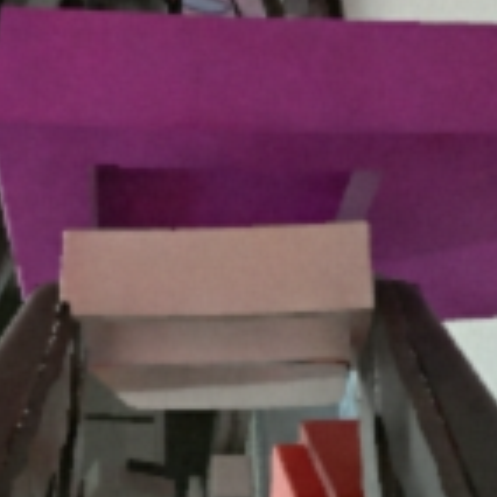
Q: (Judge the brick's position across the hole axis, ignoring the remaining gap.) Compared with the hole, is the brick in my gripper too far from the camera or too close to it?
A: It's too close to the camera.
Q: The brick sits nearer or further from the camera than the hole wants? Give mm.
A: Nearer, 3 mm.
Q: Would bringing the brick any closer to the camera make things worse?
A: Yes
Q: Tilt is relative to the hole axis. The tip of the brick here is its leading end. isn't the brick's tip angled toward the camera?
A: yes
